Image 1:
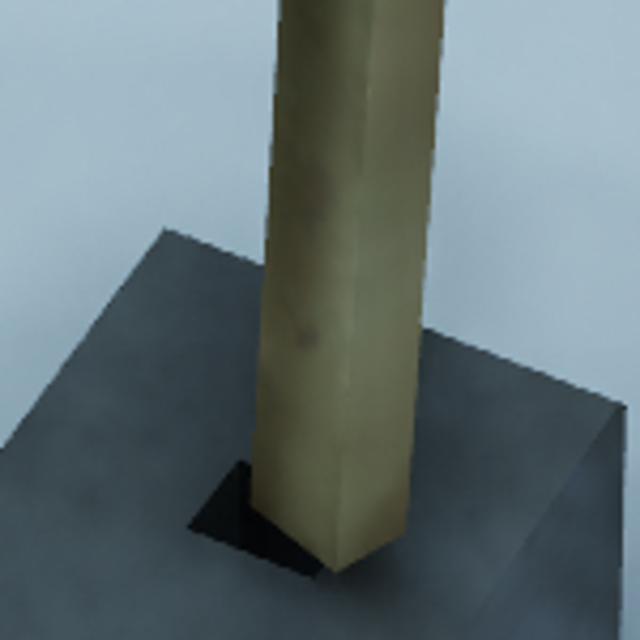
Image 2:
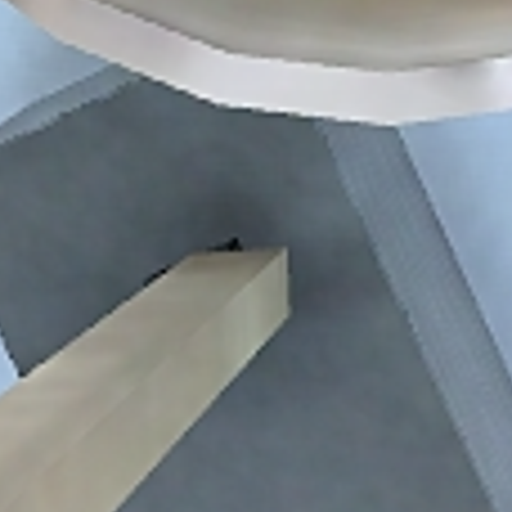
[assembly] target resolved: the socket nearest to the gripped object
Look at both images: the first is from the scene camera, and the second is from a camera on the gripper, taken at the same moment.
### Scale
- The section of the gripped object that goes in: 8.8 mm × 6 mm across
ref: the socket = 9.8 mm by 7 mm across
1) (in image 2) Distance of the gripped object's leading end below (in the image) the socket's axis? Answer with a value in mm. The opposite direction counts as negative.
-2
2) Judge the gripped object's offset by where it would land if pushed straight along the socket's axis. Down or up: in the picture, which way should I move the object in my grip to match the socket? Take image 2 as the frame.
down
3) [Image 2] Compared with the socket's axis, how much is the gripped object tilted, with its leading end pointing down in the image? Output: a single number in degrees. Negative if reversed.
5
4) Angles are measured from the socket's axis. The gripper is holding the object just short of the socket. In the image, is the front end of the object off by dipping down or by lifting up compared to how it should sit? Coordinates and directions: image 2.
down
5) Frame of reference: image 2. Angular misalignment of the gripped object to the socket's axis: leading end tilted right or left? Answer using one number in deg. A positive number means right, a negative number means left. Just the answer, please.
1
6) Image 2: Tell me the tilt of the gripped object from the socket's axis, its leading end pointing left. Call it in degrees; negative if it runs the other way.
-1
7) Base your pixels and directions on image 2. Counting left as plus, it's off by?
-4 mm
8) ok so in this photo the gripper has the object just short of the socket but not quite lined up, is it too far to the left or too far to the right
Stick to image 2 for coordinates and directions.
too far to the right
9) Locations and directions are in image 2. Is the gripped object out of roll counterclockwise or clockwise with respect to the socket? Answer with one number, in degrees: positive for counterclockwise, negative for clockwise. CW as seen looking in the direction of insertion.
-20
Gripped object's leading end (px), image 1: (327, 520)
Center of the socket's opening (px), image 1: (276, 518)
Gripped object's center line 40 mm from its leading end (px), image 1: (356, 70)
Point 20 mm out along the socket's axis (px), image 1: (272, 315)
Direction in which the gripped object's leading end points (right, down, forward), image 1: [-0.02, 0.70, 0.71]
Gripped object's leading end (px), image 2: (241, 283)
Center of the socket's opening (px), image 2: (204, 293)
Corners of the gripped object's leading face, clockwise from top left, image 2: (191, 253), (287, 247), (291, 314), (196, 319)
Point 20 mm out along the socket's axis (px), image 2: (168, 348)
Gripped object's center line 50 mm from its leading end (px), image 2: (127, 385)
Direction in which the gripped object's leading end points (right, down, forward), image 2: [0.27, -0.17, 0.95]
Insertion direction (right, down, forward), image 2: [0.24, -0.26, 0.94]
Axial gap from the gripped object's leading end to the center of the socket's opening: 2 mm
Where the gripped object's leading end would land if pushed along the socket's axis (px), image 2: (244, 278)
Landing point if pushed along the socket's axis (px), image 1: (327, 541)
